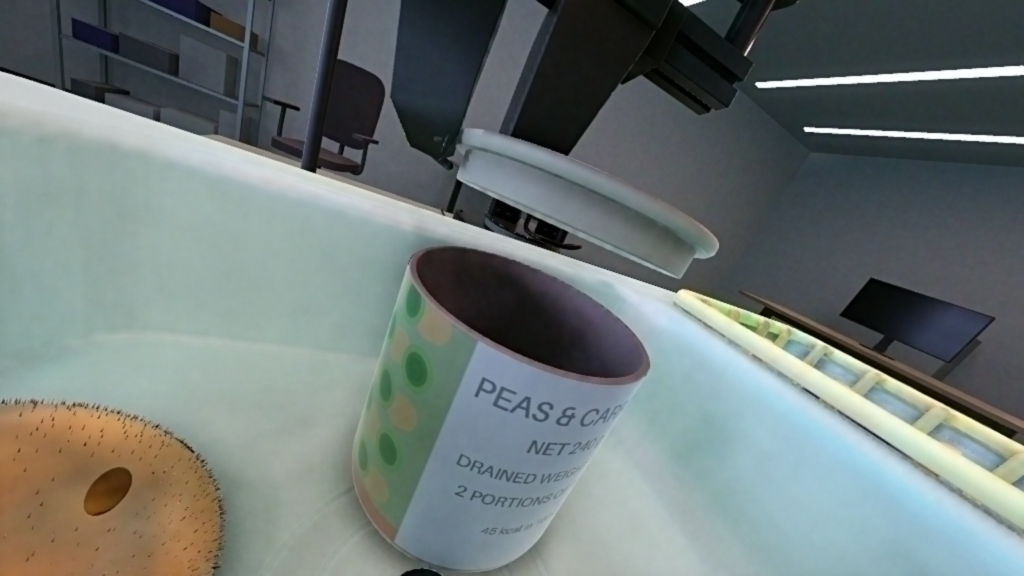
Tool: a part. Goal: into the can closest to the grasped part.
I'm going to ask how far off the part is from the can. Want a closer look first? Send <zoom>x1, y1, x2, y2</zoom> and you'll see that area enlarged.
<zoom>320, 60, 760, 500</zoom>
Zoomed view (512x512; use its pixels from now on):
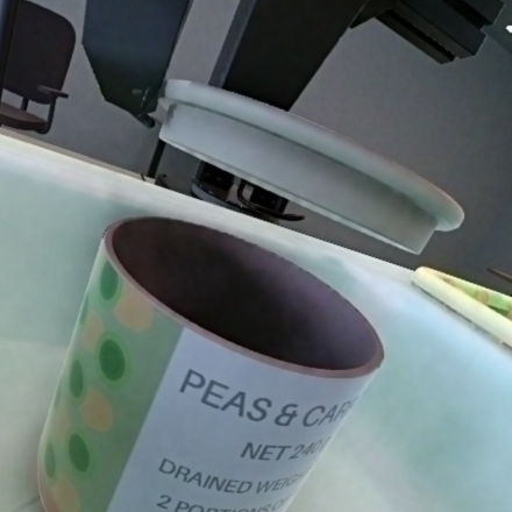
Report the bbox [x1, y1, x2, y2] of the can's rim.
[112, 218, 376, 369]
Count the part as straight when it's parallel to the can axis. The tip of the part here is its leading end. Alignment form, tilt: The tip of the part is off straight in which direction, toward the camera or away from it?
The tip is off straight by 6° toward the camera.
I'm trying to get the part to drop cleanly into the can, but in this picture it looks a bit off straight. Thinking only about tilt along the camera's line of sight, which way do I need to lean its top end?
Toward the camera
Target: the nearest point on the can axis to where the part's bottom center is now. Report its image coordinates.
(284, 198)
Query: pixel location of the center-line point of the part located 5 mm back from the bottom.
(294, 174)
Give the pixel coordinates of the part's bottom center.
(284, 195)
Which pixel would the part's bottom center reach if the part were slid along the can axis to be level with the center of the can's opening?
(250, 269)
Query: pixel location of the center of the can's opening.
(247, 276)
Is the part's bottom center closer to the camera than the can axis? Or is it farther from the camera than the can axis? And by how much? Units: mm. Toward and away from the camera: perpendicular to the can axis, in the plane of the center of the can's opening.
6 mm farther
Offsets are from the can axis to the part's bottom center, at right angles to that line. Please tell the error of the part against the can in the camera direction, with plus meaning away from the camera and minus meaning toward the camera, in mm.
+6 mm
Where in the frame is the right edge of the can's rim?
(374, 335)
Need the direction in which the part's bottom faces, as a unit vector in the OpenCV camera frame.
[-0.40, 0.89, 0.22]
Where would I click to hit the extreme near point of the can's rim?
(220, 336)
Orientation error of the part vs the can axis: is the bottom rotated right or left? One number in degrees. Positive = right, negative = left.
0
